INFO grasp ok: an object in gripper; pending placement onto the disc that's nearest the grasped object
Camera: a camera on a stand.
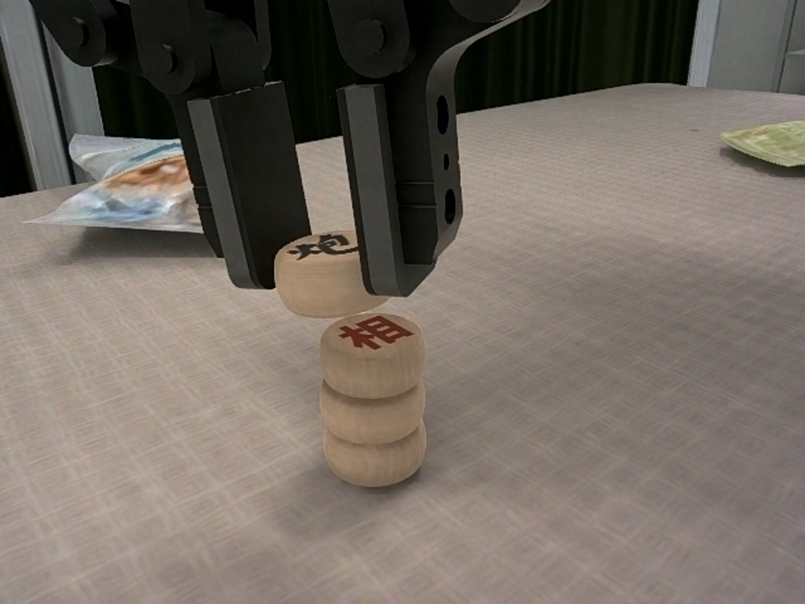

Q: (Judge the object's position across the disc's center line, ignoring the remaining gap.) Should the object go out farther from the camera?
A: Yes
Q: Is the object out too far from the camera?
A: No
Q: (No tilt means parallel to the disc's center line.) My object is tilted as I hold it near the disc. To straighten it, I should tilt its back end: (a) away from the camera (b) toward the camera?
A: b
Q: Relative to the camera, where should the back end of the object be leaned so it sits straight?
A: Toward the camera
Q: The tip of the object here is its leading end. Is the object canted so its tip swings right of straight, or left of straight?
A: Right
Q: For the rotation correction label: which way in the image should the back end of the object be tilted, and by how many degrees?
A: Right, 5°
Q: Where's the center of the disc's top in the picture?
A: [372, 332]
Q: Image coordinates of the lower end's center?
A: [341, 296]
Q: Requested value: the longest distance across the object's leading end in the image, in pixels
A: 117 px
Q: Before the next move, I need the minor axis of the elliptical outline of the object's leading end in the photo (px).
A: 43 px
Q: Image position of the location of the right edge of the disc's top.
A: [423, 330]
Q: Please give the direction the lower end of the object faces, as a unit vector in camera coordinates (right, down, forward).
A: [0.11, 0.92, 0.39]
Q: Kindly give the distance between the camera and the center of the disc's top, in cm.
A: 15.7 cm
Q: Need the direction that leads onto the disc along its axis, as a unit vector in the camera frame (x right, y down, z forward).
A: [0.02, 0.91, 0.42]
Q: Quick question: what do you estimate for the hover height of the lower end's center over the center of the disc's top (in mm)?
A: 14.5 mm
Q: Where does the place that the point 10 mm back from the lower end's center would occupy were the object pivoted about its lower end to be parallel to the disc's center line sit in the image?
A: [338, 249]
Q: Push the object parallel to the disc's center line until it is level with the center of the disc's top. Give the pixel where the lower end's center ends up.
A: [344, 359]
